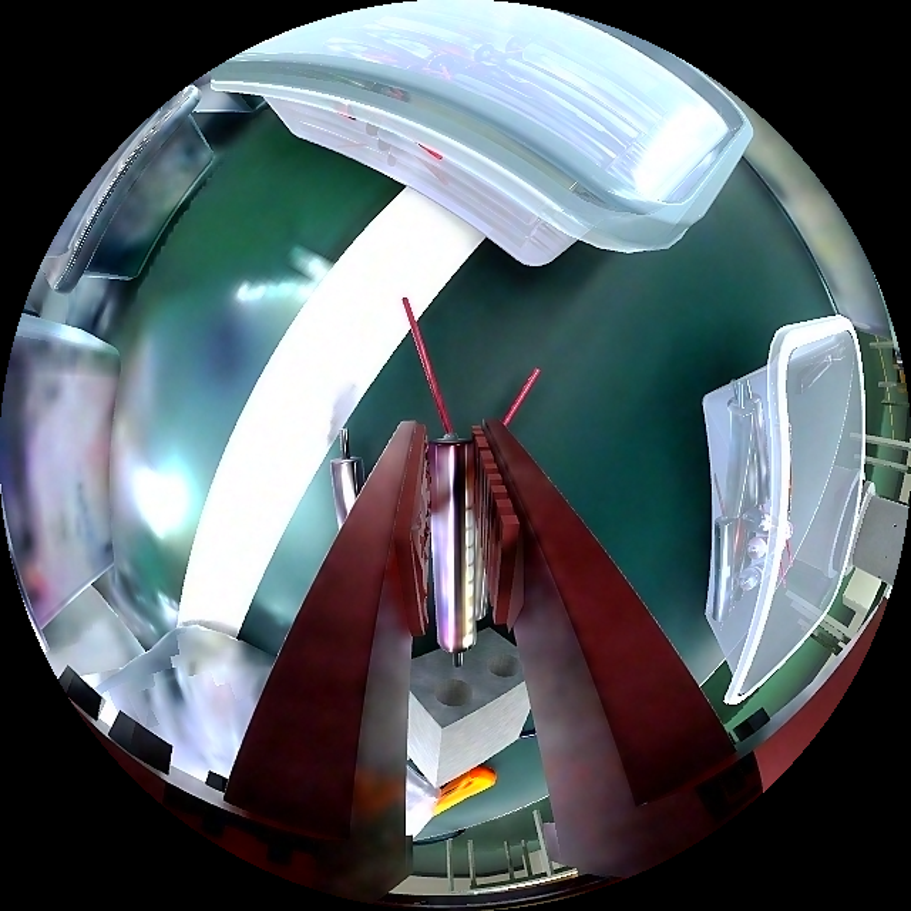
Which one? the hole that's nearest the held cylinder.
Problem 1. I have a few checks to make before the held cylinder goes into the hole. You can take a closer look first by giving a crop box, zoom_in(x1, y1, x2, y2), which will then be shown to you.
zoom_in(350, 560, 520, 730)
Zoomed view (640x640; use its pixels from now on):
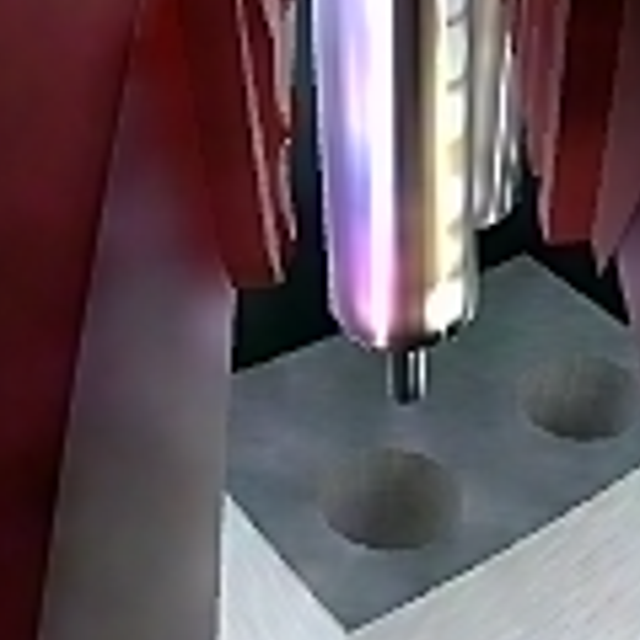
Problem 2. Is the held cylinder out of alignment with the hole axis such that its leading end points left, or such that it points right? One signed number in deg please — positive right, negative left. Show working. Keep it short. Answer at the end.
Leading end at [406, 394]
30 mm back along its center line: [394, 112]
If it were straight, that would be at [438, 116]
The difference has a component of 44.2 px left
At about 13.96 px/mm, that's 44.2 / 13.96 = 3.2 mm
Its rear end leans asin(3.2 / 30) = 6° that way, so its leading end points right
So: 6
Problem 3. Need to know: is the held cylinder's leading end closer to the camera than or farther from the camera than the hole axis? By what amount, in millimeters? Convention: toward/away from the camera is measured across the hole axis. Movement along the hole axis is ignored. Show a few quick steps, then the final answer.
Leading end at [406, 394], hole at [389, 498]
Gap along the axis ≈ 12.1 mm
Pushed straight in, it lands at [395, 478]
Its miss has a component of 19.9 px farther from the camera
Scale that way ≈ 7.99 px/mm
Offset = 19.9 / 7.99 = 2.5 mm
So: 2.5 mm farther
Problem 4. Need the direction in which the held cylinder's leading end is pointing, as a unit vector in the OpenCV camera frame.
[0.03, 0.99, 0.14]
